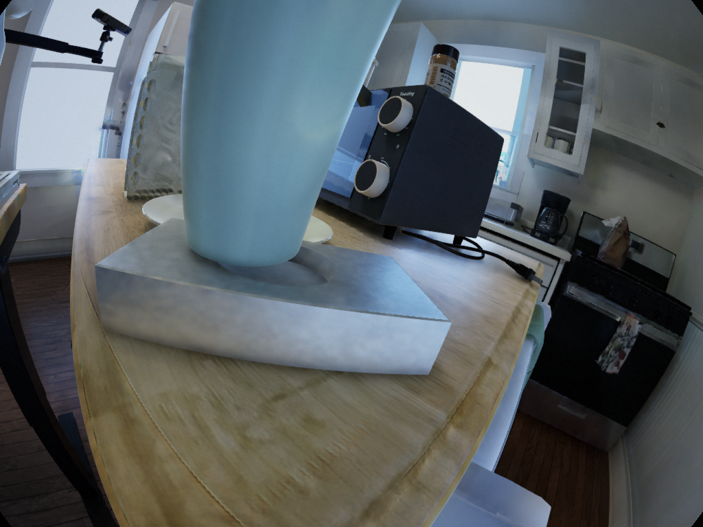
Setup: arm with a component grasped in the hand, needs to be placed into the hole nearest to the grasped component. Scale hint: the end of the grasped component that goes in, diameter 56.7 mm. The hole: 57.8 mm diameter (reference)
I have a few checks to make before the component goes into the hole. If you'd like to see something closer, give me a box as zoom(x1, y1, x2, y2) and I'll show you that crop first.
zoom(70, 0, 500, 430)
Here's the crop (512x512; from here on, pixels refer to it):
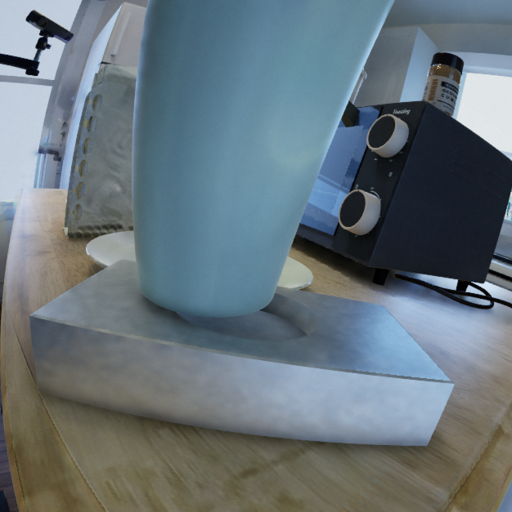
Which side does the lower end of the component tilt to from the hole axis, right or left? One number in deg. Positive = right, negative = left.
1.3
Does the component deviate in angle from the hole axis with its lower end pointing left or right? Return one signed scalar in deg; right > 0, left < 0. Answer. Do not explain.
1.3
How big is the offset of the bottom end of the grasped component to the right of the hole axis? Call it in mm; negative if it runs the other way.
-16
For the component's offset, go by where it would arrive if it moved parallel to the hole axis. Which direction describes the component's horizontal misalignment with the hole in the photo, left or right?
Left
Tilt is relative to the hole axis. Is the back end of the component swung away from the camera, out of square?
No
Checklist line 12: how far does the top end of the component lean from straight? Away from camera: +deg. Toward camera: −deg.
-6.1°
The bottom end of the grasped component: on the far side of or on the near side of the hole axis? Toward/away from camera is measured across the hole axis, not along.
Far side
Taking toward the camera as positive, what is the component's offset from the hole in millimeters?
-6 mm
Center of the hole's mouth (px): (245,307)
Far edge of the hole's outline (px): (244,285)
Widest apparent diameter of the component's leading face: 136 px
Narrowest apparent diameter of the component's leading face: 56 px
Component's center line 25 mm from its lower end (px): (214,223)
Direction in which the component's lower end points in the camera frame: [-0.24, 0.88, 0.40]
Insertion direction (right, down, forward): [-0.24, 0.92, 0.30]
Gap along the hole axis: 4 mm
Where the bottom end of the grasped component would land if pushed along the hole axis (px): (204,295)
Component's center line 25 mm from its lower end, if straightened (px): (216,222)
